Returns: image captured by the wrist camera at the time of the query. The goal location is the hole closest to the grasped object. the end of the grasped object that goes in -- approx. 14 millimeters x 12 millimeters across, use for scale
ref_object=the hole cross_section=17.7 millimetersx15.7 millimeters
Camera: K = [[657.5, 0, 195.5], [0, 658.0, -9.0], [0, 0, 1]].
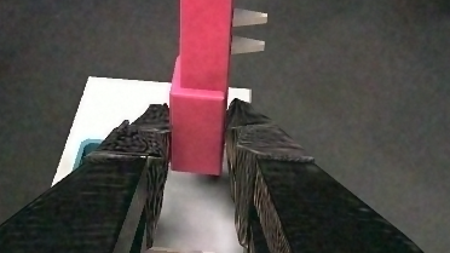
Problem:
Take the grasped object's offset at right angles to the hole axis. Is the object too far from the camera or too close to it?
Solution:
Too close to the camera, by 5.9 mm.
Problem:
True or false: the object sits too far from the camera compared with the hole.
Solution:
False
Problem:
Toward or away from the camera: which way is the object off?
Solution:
Toward the camera
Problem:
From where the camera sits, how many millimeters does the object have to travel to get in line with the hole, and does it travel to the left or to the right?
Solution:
21.8 mm, to the left
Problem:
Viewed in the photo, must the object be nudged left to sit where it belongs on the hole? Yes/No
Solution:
Yes
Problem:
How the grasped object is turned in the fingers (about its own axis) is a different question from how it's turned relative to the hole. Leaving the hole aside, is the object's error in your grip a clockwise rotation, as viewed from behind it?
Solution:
Yes
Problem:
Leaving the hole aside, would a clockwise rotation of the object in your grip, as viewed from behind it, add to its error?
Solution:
Yes
